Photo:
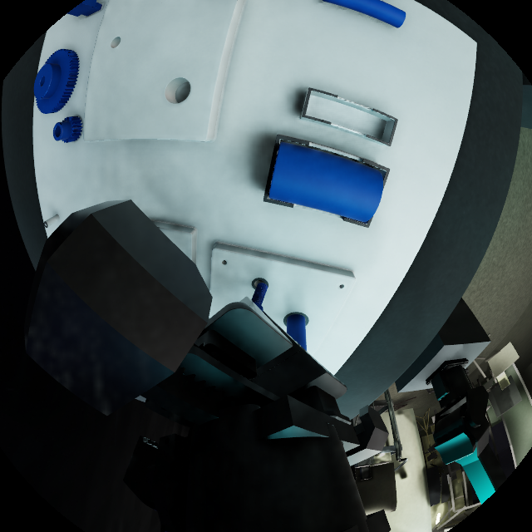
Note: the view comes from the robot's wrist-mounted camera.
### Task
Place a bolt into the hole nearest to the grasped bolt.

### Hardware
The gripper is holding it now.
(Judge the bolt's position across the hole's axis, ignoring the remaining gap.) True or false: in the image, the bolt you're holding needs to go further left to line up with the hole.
True
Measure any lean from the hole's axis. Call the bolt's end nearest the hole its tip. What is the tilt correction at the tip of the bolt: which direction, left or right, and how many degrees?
Left, 9°
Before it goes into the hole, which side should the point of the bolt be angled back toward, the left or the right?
It should be angled back toward the left.
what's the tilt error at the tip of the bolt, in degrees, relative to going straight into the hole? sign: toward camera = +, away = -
+10°
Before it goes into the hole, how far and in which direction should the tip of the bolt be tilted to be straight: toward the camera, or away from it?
10° away from the camera
